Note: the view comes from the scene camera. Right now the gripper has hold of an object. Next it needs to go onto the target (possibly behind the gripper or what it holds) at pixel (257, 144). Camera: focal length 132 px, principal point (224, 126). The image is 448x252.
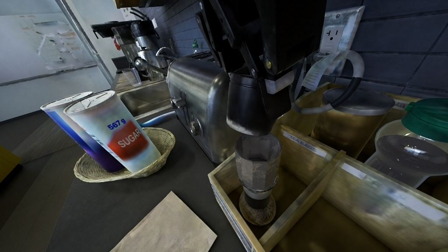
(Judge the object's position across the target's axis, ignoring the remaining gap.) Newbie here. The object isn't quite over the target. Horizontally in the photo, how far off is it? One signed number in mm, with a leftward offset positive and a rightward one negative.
+9.6 mm
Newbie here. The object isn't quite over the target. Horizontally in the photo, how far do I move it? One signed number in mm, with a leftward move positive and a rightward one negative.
-9.6 mm
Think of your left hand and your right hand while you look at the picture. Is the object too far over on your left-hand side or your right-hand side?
It's too far over on the left-hand side.
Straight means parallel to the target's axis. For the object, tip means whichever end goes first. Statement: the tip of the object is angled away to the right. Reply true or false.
false
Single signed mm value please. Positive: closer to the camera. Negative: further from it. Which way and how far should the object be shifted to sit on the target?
16.3
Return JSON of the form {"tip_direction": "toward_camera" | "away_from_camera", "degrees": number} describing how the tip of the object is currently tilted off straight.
{"tip_direction": "toward_camera", "degrees": 16.4}
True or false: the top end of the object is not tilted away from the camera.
False
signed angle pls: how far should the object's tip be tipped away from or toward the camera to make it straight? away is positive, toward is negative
+16.4°
